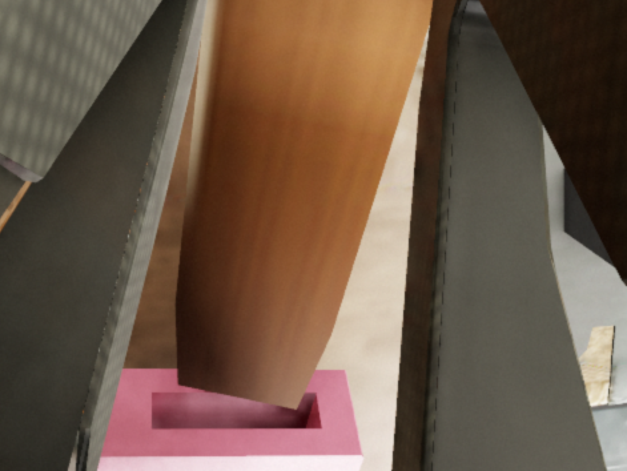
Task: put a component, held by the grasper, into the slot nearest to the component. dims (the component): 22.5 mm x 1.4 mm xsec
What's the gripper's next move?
Twist the component 13 degrees counterclockwise, as seen from its tail end. Then push it straight in.
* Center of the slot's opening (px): (236, 410)
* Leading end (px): (237, 393)
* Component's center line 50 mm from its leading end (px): (285, 158)
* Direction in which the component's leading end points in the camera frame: [-0.11, 0.73, 0.67]
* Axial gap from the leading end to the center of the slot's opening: 7.3 mm
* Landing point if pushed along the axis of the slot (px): (232, 418)
